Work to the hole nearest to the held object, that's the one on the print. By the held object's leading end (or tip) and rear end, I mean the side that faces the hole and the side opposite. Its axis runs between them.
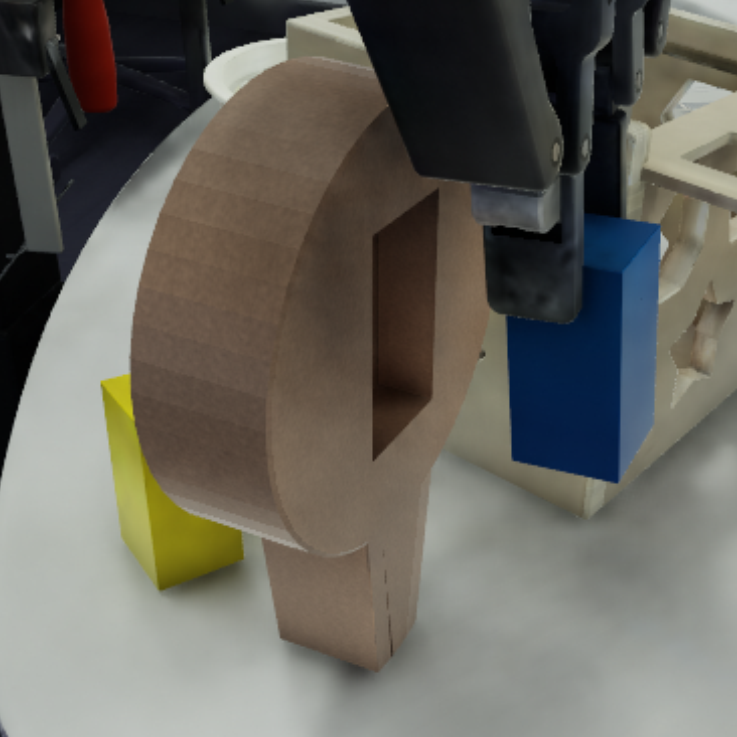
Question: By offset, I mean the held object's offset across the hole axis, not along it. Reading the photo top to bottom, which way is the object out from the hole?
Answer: Toward the top
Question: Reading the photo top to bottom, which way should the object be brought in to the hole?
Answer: Toward the bottom
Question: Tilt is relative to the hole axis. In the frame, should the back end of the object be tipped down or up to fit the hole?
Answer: down
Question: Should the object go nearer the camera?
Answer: Yes
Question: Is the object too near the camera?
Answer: No
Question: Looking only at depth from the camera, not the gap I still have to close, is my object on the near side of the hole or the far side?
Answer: It's on the far side.
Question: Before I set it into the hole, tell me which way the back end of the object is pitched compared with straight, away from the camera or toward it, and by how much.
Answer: Toward the camera by 4°
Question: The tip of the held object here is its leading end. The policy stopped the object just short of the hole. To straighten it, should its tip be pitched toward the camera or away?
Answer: Its tip should be pitched toward the camera.
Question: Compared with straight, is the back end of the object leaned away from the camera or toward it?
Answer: Toward the camera
